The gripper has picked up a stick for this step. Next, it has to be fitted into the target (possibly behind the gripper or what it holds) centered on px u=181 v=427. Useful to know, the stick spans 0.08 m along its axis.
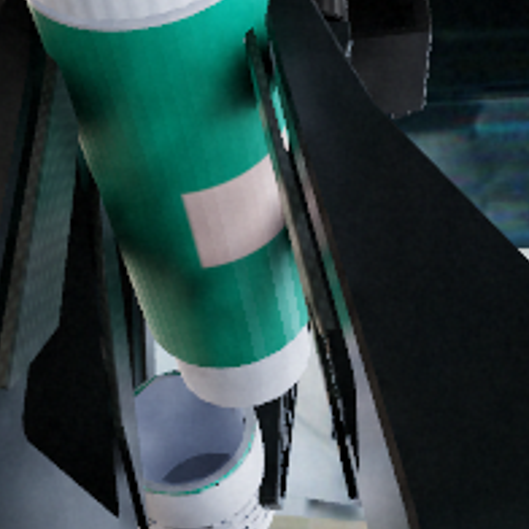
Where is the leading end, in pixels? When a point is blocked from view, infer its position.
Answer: (244, 352)
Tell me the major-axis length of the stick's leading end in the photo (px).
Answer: 133 px
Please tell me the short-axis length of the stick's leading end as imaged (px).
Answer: 104 px
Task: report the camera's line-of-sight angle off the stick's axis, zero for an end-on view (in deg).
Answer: 38°
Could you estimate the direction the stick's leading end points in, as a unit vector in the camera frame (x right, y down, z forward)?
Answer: [0.10, 0.61, 0.79]
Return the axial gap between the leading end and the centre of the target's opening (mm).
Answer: 20 mm
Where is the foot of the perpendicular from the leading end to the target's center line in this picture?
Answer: (157, 360)
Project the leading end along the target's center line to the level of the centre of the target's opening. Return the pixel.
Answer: (260, 421)
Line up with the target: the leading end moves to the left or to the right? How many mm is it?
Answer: Left, 13 mm
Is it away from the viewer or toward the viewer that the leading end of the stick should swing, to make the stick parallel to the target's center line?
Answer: Away
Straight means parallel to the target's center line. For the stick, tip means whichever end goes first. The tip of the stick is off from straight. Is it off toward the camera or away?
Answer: toward
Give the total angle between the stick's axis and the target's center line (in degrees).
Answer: 2°
